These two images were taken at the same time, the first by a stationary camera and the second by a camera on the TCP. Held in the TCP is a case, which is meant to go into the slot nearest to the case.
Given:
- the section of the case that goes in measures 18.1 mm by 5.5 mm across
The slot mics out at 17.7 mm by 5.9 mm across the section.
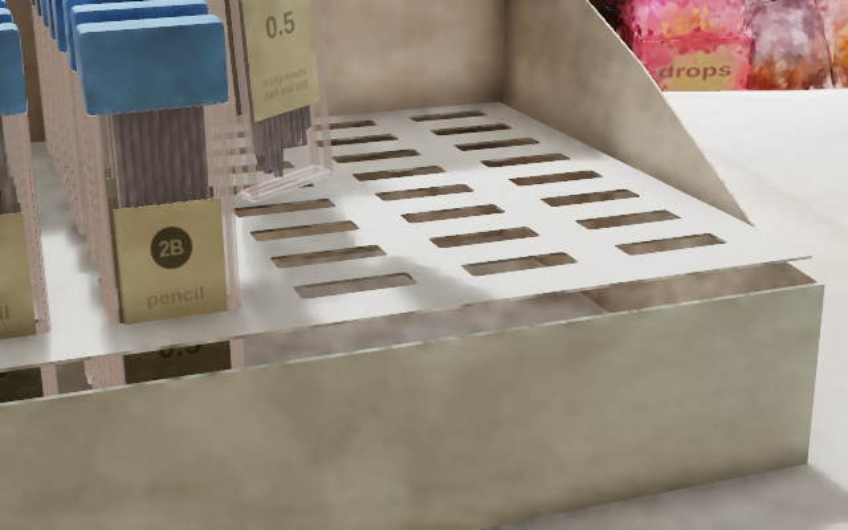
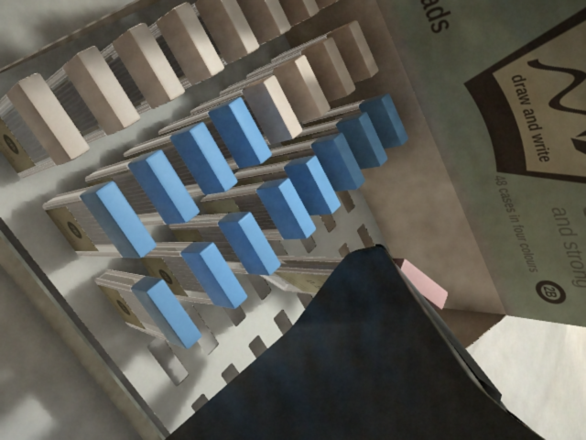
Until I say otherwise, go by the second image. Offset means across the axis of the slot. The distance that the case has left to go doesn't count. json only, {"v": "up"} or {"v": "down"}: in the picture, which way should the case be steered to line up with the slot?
{"v": "down"}

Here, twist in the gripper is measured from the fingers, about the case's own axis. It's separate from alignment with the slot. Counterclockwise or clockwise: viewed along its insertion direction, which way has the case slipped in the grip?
It has slipped counterclockwise in the grip.

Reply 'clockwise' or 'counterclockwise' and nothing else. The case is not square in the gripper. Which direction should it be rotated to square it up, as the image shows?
clockwise

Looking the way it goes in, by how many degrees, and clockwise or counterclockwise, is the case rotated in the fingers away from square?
It's rotated 12.4° counterclockwise away from square.

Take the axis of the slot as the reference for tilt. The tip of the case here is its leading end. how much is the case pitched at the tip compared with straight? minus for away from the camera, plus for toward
-6.3°

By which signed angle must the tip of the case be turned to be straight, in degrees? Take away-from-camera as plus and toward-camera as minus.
-6.3°

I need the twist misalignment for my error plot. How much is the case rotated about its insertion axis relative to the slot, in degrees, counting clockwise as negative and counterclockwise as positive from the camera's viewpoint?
23.4°

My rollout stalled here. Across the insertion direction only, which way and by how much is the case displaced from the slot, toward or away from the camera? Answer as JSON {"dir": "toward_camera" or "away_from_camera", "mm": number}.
{"dir": "away_from_camera", "mm": 4}
